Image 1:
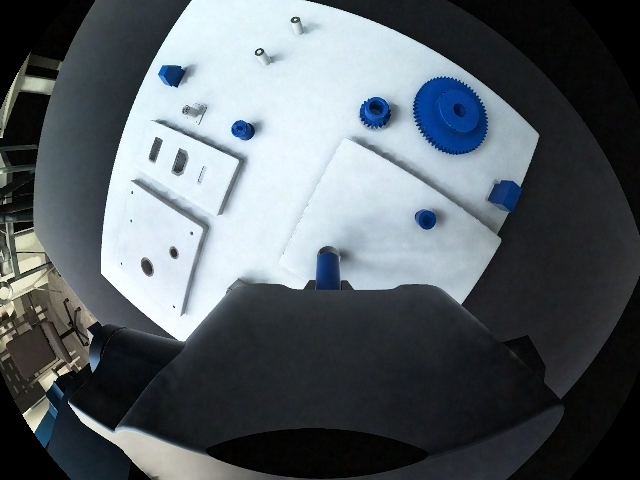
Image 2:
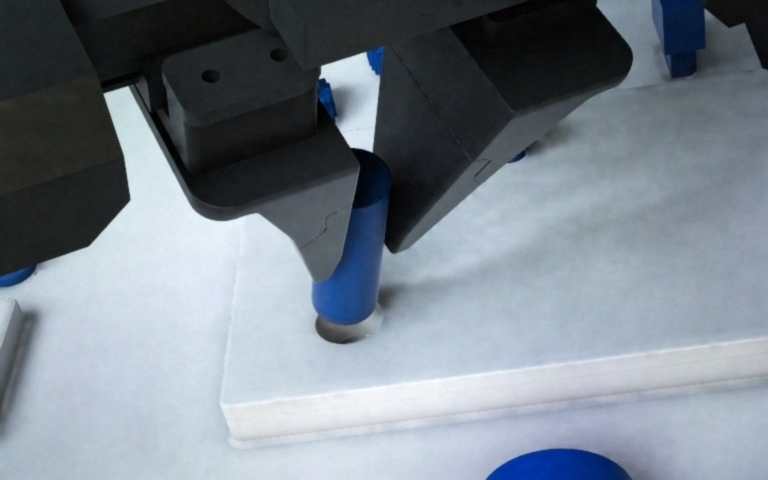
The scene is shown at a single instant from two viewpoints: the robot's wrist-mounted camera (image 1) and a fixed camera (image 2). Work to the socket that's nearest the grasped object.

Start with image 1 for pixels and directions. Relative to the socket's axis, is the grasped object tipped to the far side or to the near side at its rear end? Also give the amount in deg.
Far side, 20 deg
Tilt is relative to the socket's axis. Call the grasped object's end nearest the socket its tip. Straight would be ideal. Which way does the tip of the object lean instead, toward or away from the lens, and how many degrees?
Toward the lens, 20°
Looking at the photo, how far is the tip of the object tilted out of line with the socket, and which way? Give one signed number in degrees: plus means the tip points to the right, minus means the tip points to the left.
-9°
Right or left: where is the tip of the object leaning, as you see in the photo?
left
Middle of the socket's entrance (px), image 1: [328, 257]
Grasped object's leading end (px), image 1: [327, 260]
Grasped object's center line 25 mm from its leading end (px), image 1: [327, 286]
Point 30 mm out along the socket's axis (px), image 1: [324, 272]
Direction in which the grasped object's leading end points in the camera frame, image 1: [0.03, -0.57, 0.82]
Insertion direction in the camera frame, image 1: [0.11, -0.24, 0.97]
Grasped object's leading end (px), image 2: [344, 297]
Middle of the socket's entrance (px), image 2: [349, 319]
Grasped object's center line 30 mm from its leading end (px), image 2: [349, 228]
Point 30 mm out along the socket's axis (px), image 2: [323, 225]
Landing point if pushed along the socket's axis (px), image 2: [350, 319]
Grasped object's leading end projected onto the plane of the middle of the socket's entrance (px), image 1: [328, 257]
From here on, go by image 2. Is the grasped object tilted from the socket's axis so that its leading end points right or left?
Left
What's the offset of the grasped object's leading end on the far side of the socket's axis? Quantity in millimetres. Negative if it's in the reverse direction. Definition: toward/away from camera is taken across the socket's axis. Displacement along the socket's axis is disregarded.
0
